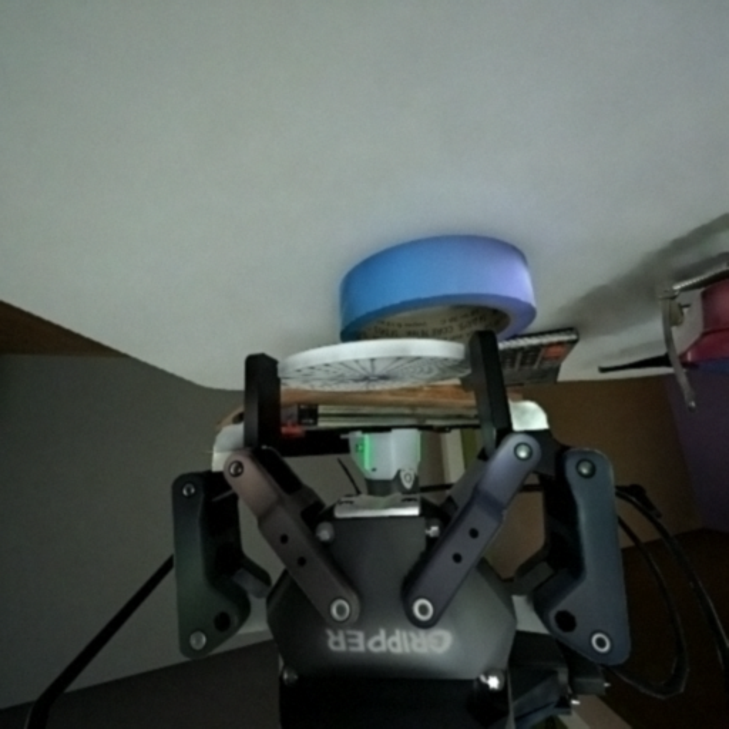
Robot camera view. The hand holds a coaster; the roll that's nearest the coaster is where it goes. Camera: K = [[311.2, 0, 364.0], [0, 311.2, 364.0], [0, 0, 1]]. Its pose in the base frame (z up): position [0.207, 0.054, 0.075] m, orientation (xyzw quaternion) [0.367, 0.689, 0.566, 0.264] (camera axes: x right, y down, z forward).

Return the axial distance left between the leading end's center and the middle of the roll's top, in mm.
13.2

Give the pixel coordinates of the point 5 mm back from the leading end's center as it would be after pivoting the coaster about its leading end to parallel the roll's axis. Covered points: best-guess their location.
(375, 373)

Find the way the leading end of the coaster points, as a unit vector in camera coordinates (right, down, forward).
[-0.06, -0.98, 0.20]

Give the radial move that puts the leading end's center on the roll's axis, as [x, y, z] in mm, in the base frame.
[-22.9, 20.9, 0.0]

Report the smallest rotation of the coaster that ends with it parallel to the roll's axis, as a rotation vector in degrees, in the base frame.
[1, -1, 0]

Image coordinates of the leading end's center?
(375, 364)

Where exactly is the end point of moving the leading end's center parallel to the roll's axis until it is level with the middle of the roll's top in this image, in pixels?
(373, 340)

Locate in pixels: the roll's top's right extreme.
(530, 325)

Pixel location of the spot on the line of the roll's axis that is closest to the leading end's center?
(434, 358)

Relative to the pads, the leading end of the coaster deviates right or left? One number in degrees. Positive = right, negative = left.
0

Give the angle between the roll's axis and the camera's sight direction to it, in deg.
73

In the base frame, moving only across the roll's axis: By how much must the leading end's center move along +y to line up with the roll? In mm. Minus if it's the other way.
20.9

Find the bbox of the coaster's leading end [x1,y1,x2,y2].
[275, 336, 476, 380]

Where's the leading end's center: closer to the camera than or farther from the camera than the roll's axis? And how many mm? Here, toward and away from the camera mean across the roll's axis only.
Hard to tell from this view: somewhere between 2.0 mm closer and 9.0 mm farther. A closer look or another angle would help.

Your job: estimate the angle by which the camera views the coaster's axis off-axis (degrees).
79

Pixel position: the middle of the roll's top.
(432, 334)

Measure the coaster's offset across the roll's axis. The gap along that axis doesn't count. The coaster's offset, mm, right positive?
-31.0 mm

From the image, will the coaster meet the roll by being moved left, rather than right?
No

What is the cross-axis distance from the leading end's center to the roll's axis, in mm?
31.1
